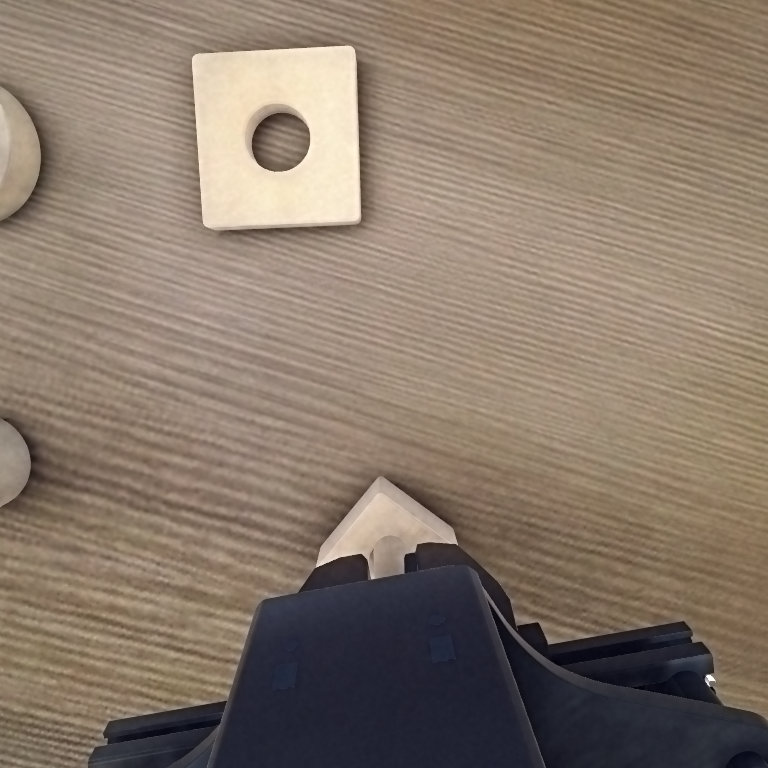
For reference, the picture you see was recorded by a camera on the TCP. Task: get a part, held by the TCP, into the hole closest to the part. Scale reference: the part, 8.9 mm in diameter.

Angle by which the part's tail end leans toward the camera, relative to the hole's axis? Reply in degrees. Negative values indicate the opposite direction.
-3.4

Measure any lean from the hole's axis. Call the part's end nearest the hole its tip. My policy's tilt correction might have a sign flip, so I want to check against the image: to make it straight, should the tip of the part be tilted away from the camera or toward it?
The tip should be tilted away from the camera.

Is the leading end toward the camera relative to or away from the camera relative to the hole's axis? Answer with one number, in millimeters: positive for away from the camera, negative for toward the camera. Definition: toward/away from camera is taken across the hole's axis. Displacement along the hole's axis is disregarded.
-7.1

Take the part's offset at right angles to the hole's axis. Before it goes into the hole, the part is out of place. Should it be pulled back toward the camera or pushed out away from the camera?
Pushed out

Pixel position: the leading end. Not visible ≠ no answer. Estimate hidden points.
[390, 549]

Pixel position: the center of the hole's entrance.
[385, 561]

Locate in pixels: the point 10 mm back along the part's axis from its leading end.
[391, 567]

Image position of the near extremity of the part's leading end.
[389, 534]

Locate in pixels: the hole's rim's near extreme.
[385, 544]

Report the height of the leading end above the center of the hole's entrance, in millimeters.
9.1 mm

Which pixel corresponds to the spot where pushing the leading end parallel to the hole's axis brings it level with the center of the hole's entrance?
[389, 537]

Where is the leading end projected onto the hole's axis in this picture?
[385, 575]
